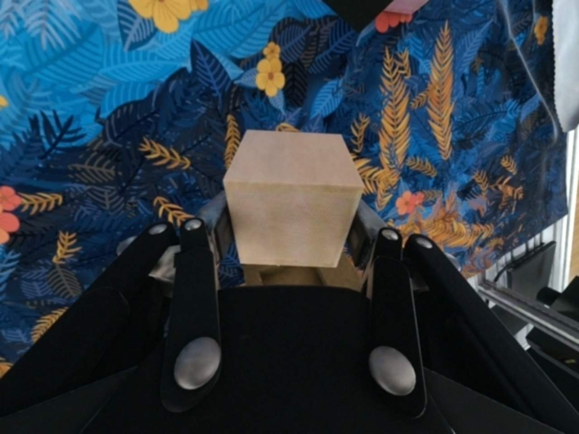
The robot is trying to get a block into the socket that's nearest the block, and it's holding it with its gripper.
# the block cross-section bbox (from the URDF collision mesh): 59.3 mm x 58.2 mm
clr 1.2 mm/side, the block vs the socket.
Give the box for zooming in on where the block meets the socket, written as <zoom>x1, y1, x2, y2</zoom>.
<zoom>140, 100, 470, 430</zoom>
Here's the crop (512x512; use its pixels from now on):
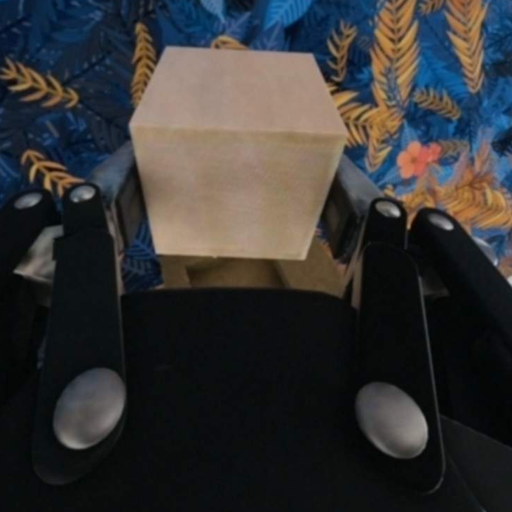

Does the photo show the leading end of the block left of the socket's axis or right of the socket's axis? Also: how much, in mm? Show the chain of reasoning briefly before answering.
Leading end at [231, 204], socket at [240, 290]
Gap along the axis ≈ 81.8 mm
Pushed straight in, it lands at [241, 289]
Its miss has a component of 0.8 px right
Scale that way ≈ 1.55 px/mm
Offset = 0.8 / 1.55 = 0.5 mm
So: 0.5 mm right

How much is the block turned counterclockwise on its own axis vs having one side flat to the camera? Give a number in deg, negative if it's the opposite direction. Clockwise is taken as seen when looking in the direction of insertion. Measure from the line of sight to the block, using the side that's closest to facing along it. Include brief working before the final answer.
Across its leading end, its midline runs from [167, 201] to [295, 206]
Square to the camera, that would run from [168, 200] to [295, 208]
So it's rolled about 1° counterclockwise
So: 1

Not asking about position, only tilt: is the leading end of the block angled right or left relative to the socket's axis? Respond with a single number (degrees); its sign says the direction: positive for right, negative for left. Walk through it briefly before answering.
Leading end at [231, 204]
50 mm back along its center line: [237, 107]
If it were straight, that would be at [220, 109]
The difference has a component of 17.1 px right
At about 2.81 px/mm, that's 17.1 / 2.81 = 6.1 mm
Its back end leans asin(6.1 / 50) = 7° that way, so its leading end points left
So: -7

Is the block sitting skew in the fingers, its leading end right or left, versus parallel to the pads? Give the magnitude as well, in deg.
1° right

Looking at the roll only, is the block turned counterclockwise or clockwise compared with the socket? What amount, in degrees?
20° clockwise

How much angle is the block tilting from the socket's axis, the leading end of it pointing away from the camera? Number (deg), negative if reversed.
-1
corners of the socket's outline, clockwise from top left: [184, 266], [266, 239], [307, 317], [207, 356]
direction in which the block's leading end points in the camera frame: [-0.04, 0.74, 0.68]
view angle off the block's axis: 43°
